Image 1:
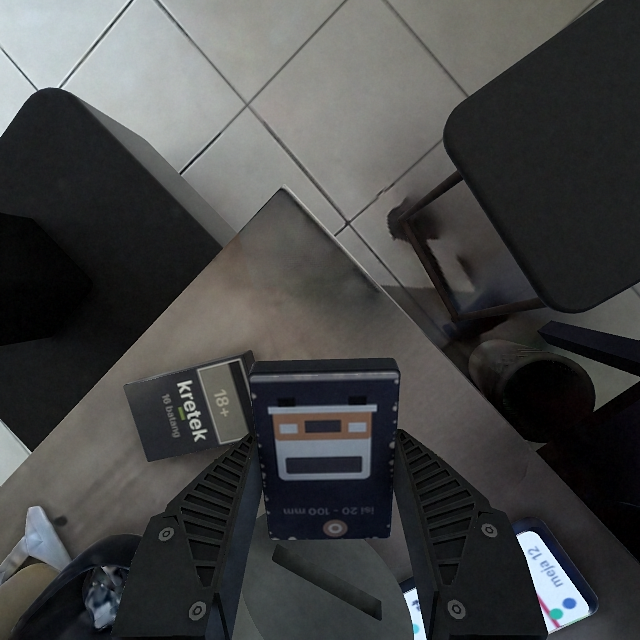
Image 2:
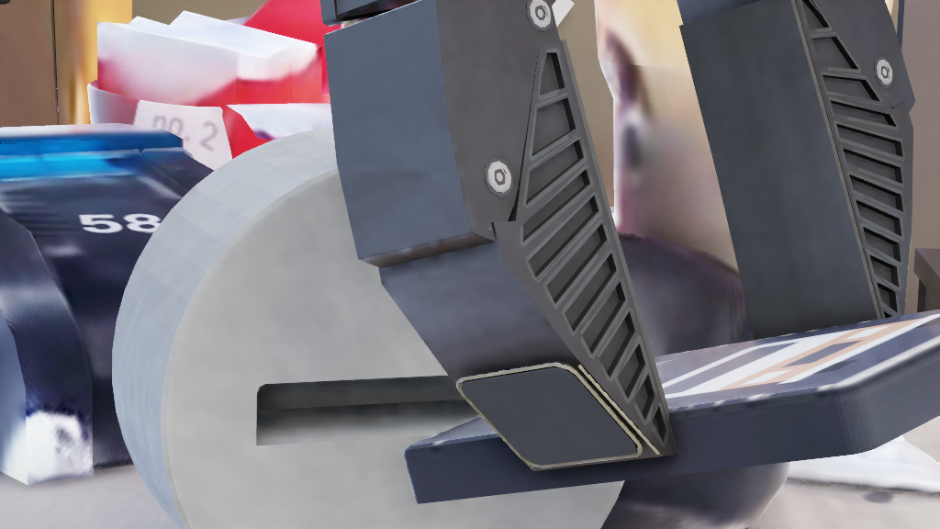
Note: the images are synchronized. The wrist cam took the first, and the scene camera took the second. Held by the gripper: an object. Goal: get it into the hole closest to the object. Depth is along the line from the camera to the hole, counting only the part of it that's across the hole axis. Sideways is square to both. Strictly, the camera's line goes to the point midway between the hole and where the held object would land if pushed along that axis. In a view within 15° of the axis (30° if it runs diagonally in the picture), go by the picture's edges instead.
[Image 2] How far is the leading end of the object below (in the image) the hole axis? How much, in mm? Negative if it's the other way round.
-0.7
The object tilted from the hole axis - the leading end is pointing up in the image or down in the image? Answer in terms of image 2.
down
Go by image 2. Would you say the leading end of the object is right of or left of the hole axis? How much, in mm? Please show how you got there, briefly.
Leading end at [516, 430], hole at [413, 406]
Gap along the axis ≈ 25.9 mm
Pushed straight in, it lands at [467, 398]
Its miss has a component of 54.1 px right
Scale that way ≈ 4.95 px/mm
Offset = 54.1 / 4.95 = 10.9 mm
So: right, 10.9 mm
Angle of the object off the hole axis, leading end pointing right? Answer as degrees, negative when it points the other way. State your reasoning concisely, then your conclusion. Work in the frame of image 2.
Leading end at [516, 430]
50 mm back along its center line: [731, 399]
If it were straight, that would be at [631, 503]
The difference has a component of 116.9 px right
At about 5.63 px/mm, that's 116.9 / 5.63 = 20.8 mm
Its tail end leans asin(20.8 / 50) = 25° that way, so its leading end points left
So: -25
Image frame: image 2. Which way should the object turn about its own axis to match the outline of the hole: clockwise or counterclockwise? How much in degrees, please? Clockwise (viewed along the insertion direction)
clockwise, 11°
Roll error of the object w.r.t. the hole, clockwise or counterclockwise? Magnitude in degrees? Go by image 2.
counterclockwise, 11°
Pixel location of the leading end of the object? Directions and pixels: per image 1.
[329, 531]
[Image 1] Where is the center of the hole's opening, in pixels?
[327, 581]
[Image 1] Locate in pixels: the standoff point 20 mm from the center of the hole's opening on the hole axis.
[344, 550]
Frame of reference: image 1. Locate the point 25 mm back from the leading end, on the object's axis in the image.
[328, 495]
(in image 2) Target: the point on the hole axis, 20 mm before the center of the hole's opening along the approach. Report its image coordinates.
[448, 431]
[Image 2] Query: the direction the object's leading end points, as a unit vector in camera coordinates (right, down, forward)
[-0.69, 0.16, 0.71]
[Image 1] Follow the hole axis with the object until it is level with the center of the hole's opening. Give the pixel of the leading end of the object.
[307, 572]
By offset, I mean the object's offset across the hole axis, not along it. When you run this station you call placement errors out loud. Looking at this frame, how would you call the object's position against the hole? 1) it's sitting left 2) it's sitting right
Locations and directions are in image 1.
1
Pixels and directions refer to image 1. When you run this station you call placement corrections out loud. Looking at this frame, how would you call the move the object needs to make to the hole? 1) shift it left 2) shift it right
2
